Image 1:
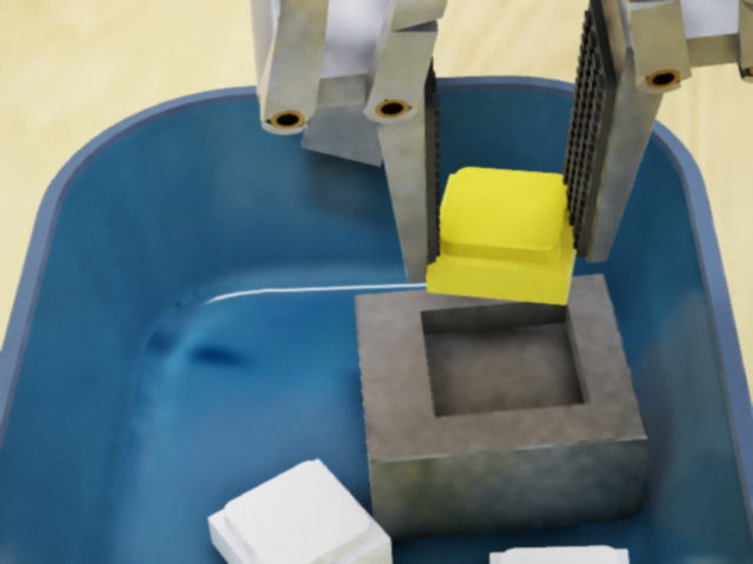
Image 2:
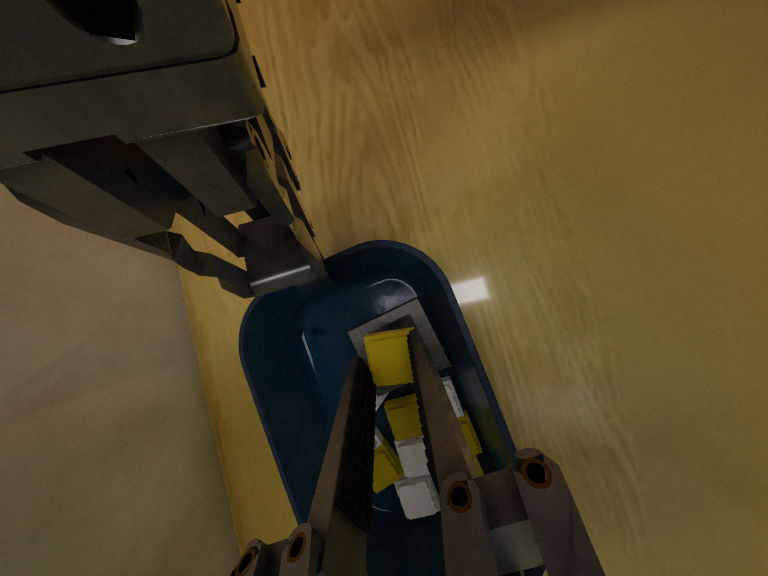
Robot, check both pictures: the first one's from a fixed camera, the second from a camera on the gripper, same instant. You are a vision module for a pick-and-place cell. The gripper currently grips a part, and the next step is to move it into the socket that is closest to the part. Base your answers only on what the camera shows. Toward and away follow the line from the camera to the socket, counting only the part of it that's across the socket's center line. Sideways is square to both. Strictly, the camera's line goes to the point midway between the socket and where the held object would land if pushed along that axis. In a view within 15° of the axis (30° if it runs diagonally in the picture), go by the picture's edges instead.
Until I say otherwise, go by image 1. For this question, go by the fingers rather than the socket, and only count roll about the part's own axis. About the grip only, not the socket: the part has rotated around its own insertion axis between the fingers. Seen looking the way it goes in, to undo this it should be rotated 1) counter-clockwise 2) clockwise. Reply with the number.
1
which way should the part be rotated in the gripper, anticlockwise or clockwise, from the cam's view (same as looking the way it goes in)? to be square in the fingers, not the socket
anticlockwise
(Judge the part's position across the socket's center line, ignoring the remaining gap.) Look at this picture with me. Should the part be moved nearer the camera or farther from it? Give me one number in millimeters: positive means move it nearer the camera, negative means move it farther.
+1.4 mm
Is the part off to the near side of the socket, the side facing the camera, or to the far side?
far
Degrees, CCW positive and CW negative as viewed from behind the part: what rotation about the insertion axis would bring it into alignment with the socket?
16°
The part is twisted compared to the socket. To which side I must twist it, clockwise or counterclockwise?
Counterclockwise
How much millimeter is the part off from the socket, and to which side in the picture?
1.0 mm to the right
